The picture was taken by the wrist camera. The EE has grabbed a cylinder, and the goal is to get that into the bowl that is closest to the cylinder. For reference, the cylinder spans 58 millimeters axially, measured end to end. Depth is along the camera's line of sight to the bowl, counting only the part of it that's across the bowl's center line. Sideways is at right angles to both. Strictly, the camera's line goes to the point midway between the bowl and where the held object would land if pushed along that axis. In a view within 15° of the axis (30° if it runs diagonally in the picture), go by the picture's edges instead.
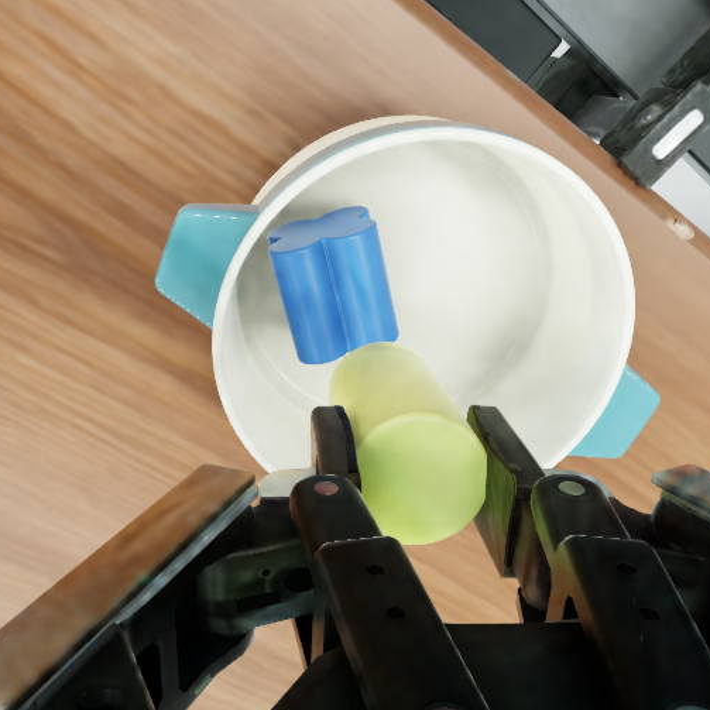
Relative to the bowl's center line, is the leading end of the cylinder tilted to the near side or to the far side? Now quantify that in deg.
8 degrees to the far side

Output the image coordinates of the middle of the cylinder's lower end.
[381, 393]

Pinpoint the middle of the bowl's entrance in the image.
[423, 351]

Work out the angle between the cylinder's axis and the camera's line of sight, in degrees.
20

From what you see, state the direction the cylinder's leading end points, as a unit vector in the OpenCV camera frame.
[0.00, -0.33, 0.94]

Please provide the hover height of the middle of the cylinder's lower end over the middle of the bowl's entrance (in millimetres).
16.8

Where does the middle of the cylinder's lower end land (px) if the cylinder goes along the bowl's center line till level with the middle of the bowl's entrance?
[372, 367]
